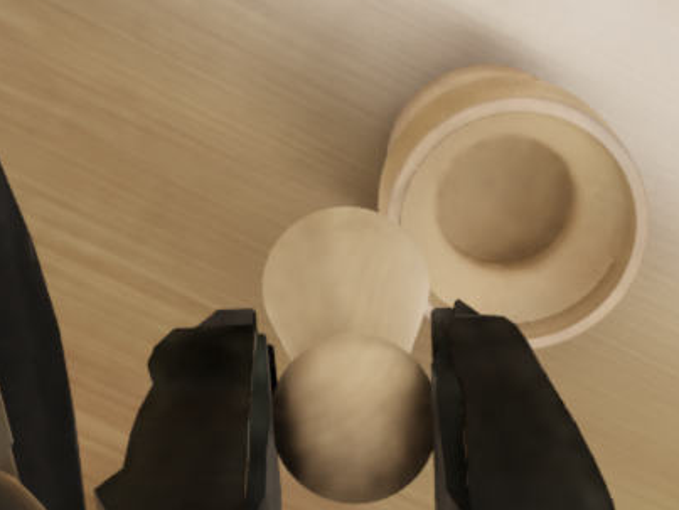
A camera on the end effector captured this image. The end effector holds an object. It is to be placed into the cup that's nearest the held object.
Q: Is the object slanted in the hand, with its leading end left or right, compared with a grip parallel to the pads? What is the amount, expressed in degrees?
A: 1° left
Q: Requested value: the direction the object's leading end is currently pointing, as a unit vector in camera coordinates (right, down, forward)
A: [-0.01, -0.23, 0.97]
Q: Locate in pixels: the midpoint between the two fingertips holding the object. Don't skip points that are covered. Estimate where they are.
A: (353, 382)
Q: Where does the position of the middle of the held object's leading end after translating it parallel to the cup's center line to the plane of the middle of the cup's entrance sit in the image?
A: (341, 206)
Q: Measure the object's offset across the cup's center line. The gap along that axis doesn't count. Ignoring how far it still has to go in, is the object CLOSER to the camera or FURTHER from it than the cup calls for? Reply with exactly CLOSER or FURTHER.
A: CLOSER
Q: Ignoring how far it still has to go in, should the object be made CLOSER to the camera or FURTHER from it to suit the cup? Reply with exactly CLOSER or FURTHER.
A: FURTHER
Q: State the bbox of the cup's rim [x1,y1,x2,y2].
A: [400, 111, 635, 338]
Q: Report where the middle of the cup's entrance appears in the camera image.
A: (517, 227)
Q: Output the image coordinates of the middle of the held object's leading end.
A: (345, 286)
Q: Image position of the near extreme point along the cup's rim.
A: (489, 115)
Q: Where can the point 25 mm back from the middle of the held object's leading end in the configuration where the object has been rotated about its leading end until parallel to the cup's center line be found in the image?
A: (348, 341)
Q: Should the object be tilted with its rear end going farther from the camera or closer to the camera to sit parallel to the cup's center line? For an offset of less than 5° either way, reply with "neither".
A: neither
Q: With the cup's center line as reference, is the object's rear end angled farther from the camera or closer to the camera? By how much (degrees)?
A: 1° farther
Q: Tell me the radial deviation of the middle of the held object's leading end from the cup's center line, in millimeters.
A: 32
